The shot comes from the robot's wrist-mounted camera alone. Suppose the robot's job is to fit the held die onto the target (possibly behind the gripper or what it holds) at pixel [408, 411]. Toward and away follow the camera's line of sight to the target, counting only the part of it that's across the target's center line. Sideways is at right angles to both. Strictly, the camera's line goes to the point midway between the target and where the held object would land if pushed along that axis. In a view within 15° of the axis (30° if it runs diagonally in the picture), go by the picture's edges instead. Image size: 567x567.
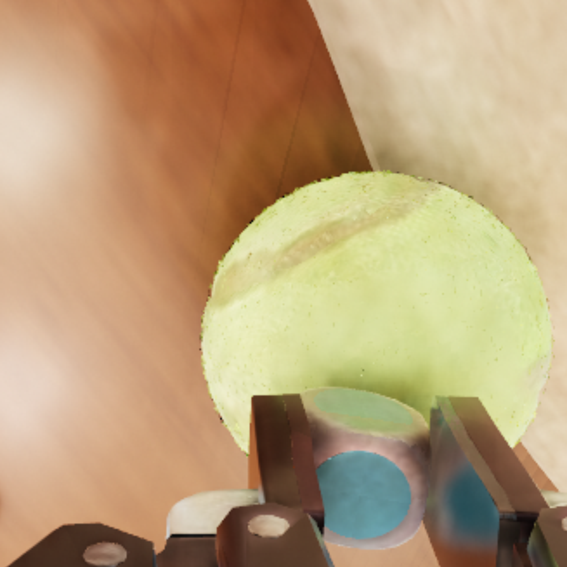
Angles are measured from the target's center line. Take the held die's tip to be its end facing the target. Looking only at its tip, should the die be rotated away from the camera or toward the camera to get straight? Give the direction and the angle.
Toward the camera, 6.4°
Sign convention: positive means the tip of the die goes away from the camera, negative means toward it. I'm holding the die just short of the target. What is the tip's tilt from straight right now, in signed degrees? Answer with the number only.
6.4
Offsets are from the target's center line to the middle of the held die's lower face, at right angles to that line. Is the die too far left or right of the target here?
left
